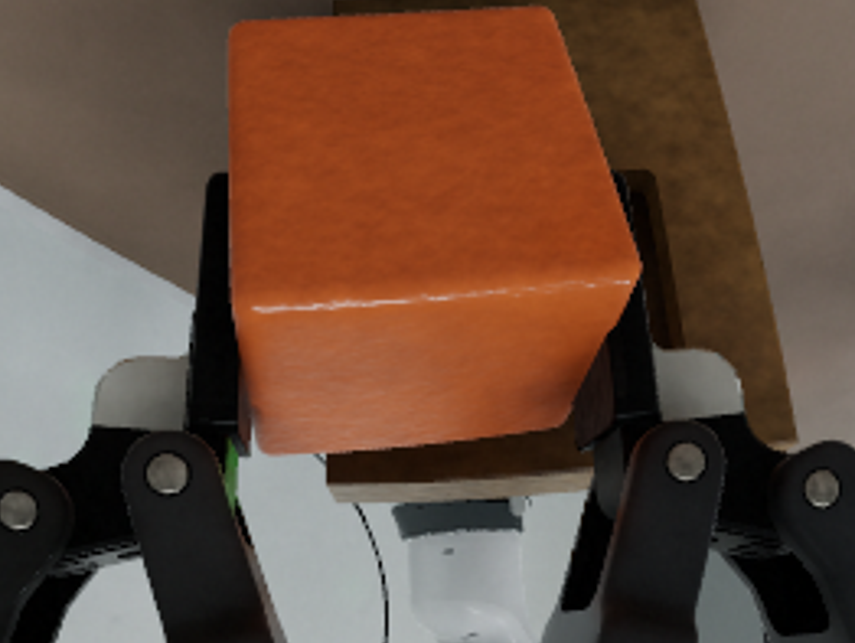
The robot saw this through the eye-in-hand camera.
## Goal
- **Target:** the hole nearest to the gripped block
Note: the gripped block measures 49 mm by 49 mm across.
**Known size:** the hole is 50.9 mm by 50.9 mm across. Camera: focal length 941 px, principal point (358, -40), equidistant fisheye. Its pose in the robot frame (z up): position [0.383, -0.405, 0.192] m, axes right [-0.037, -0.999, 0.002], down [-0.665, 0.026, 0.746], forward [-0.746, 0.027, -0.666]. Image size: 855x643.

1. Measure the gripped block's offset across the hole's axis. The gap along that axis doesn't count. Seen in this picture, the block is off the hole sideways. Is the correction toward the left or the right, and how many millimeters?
Toward the right, 28 mm
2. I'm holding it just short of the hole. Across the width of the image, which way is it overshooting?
To the left.
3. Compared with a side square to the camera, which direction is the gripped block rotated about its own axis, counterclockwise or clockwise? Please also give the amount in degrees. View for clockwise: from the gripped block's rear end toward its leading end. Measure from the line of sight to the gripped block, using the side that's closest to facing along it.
13° counterclockwise
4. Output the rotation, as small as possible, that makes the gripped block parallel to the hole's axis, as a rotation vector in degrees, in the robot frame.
[0, -9, 6]
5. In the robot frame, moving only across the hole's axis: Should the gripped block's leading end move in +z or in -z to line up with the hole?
-z
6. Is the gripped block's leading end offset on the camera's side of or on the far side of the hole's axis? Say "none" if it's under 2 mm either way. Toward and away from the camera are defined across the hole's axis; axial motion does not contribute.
Camera's side
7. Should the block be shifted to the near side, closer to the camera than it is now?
No
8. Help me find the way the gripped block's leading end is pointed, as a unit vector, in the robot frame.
[-0.99, 0.06, 0.16]
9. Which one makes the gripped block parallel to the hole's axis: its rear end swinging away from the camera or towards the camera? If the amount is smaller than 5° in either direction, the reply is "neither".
Towards
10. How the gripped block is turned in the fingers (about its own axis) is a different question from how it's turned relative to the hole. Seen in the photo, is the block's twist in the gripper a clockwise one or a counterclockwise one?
It's a counterclockwise twist.
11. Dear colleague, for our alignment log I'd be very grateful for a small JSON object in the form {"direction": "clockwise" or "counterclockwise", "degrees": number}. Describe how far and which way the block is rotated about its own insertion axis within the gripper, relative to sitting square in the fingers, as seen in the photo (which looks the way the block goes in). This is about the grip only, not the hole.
{"direction": "counterclockwise", "degrees": 5}
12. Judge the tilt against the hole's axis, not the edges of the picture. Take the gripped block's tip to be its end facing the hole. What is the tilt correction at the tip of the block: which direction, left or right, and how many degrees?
Right, 4°
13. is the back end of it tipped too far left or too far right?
right
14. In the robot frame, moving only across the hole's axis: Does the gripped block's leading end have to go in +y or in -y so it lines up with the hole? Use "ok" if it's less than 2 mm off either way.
-y
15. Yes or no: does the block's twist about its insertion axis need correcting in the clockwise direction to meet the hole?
Yes
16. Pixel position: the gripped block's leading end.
(396, 317)
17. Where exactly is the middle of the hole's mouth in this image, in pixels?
(552, 285)
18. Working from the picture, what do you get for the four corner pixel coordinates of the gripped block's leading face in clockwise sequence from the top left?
(247, 211), (507, 193), (565, 429), (258, 460)
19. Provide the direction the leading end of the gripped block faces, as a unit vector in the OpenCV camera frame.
[-0.03, 0.77, 0.63]
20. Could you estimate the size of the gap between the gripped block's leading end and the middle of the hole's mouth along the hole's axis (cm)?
2.7
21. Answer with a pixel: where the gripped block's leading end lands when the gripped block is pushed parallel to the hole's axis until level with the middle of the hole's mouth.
(401, 364)
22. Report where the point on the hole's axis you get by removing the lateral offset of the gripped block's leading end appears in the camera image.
(568, 228)
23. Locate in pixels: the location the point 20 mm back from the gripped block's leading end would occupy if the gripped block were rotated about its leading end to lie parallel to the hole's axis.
(391, 272)
